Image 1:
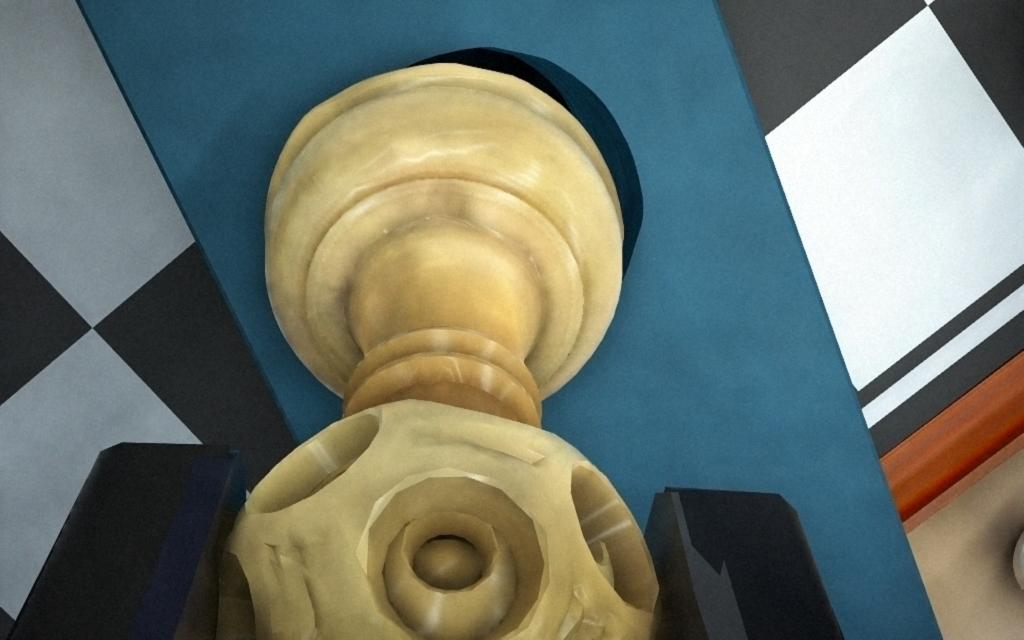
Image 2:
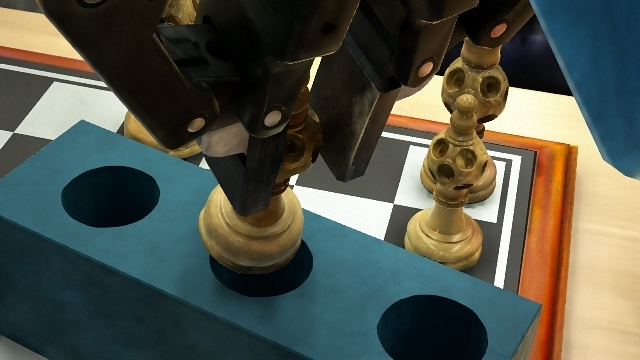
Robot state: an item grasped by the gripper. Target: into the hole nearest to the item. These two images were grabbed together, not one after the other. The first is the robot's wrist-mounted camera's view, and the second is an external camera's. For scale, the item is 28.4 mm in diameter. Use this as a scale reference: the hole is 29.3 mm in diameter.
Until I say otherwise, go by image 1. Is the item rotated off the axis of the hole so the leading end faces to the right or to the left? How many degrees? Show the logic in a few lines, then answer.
Leading end at x=443, y=231
30 mm back along its center line: x=435, y=461
If it were straight, that would be at x=454, y=316
The difference has a component of 20.7 px to the left
At about 17.62 px/mm, that's 20.7 / 17.62 = 1.2 mm
Its rear end leans asin(1.2 / 30) = 2° that way, so its leading end points to the right
Answer: right, 2 degrees
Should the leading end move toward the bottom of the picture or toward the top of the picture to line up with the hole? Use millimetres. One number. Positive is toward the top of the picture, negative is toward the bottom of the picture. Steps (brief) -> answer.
Leading end at x=443, y=231, hole at x=482, y=213
Gap along the axis ≈ 12.6 mm
Pushed straight in, it lands at x=440, y=209
Its miss has a component of 3.9 px toward the top of the picture
Scale that way ≈ 10.85 px/mm
Offset = 3.9 / 10.85 = 0.4 mm
Answer: -0.4
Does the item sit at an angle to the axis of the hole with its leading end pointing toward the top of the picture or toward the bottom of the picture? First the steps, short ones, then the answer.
Leading end at x=443, y=231
30 mm back along its center line: x=435, y=461
If it were straight, that would be at x=454, y=316
The difference has a component of 151.7 px toward the bottom of the picture
At about 16.85 px/mm, that's 151.7 / 16.85 = 9.0 mm
Its rear end leans asin(9.0 / 30) = 17° that way, so its leading end points toward the top of the picture
Answer: up
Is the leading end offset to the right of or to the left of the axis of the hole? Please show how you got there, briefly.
Leading end at x=443, y=231, hole at x=482, y=213
Gap along the axis ≈ 12.6 mm
Pushed straight in, it lands at x=440, y=209
Its miss has a component of 42.0 px to the left
Scale that way ≈ 10.91 px/mm
Offset = 42.0 / 10.91 = 3.8 mm
Answer: left
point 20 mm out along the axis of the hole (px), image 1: x=496, y=251
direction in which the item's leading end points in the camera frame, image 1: [-0.04, -0.51, 0.86]
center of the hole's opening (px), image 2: x=261, y=260
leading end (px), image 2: x=250, y=231
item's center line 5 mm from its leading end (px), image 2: x=252, y=221
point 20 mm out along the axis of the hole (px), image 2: x=262, y=206
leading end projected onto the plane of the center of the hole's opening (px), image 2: x=249, y=265
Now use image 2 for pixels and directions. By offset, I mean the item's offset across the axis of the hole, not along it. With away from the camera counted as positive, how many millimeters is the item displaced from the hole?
-2.0 mm
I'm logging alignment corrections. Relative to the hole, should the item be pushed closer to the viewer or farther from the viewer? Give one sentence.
It should be pushed farther from the viewer.
